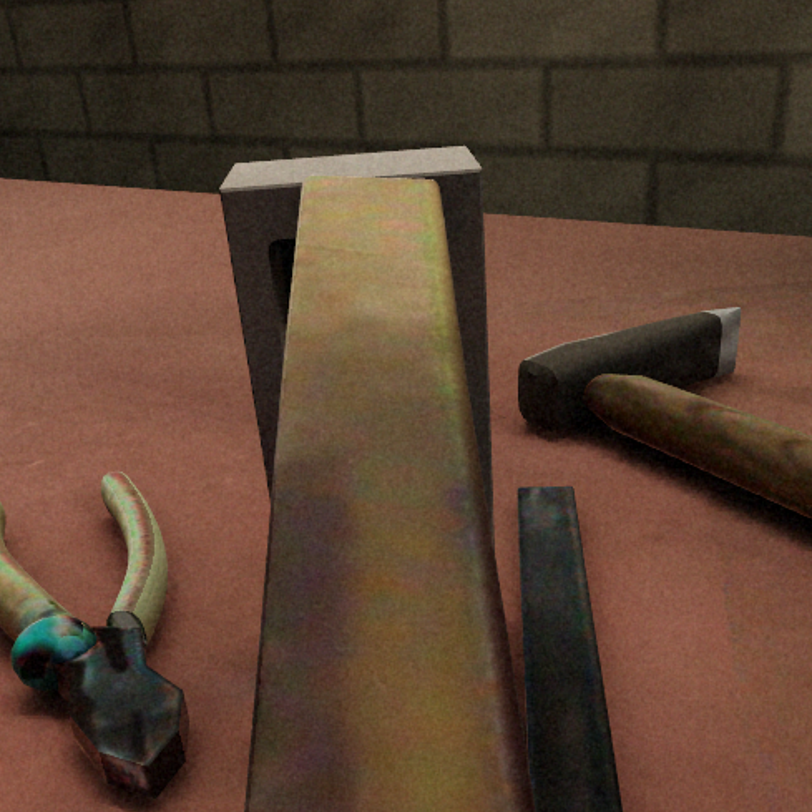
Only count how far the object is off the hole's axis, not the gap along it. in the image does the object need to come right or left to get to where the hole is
left
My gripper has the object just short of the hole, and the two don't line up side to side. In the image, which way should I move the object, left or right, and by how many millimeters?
Left, 6 mm
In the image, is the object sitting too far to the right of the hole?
Yes
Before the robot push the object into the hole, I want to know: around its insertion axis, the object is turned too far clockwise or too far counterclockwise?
Too far clockwise
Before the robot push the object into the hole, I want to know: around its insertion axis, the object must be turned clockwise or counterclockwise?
Counterclockwise
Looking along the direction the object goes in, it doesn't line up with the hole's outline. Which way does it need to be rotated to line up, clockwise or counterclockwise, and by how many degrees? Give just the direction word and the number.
counterclockwise 6
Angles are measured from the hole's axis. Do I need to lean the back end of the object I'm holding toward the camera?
Yes.
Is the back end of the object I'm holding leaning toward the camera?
No.
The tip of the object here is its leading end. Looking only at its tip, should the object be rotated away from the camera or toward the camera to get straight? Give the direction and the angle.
Away from the camera, 13°
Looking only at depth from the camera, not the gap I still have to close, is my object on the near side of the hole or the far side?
It's on the near side.
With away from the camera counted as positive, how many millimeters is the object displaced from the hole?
-17 mm
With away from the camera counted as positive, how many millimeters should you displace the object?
17 mm
